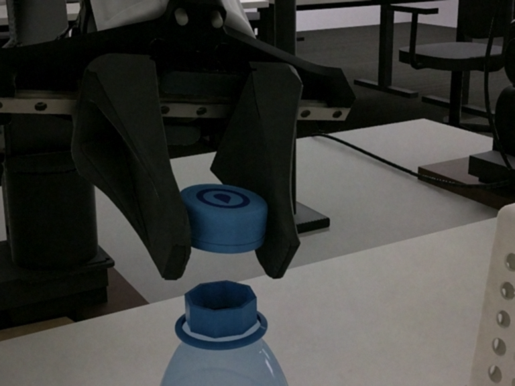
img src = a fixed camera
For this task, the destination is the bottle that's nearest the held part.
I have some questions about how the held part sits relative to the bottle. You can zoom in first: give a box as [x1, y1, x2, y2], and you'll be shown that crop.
[130, 180, 300, 350]
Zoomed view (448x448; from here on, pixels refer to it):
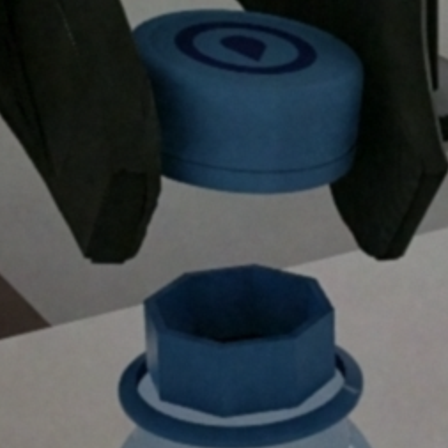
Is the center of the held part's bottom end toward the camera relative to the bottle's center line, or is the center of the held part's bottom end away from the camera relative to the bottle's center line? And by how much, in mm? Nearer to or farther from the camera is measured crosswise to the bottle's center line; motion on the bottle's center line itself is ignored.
Away, 0.3 mm
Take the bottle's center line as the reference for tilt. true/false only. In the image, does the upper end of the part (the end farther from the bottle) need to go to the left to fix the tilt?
true
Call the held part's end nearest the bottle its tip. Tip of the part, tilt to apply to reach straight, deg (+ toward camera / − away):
2°
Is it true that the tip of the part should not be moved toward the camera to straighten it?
No
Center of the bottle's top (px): x=239, y=304
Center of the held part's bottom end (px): x=233, y=143
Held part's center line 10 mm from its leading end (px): x=242, y=71
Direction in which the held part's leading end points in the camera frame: [-0.13, 0.93, 0.33]
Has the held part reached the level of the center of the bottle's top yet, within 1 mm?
No
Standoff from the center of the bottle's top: 22.7 mm
